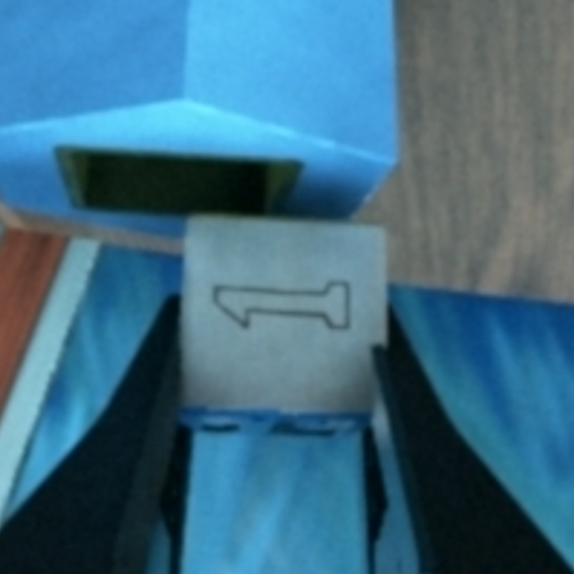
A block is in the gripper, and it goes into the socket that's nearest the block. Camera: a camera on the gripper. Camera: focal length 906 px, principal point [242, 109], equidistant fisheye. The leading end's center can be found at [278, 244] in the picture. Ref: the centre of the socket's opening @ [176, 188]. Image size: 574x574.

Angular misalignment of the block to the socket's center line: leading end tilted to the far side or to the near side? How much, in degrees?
far side, 4°
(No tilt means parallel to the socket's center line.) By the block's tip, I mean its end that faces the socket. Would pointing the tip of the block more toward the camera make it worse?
No
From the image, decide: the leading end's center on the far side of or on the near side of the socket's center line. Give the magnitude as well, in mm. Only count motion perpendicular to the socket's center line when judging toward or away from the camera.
far side, 11 mm
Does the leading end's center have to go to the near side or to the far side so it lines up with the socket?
near side
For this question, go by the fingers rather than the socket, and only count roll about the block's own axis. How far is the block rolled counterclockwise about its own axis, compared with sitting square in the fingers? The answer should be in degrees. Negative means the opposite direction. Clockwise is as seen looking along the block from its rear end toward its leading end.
-5
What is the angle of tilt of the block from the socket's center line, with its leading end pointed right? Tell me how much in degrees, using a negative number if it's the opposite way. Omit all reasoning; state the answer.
0
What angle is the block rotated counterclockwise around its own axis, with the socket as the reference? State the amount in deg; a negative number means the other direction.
2
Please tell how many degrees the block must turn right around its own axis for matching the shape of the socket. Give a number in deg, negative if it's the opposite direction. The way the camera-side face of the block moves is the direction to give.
2
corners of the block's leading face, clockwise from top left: [187, 209], [387, 219], [352, 272], [186, 265]
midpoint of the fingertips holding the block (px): [277, 318]
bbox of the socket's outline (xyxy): [68, 150, 289, 218]
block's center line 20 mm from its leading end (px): [275, 363]
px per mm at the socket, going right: 6.4
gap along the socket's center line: 6 mm
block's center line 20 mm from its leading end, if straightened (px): [275, 364]
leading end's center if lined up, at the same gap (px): [174, 224]
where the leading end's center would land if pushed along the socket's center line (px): [279, 211]
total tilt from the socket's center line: 4°
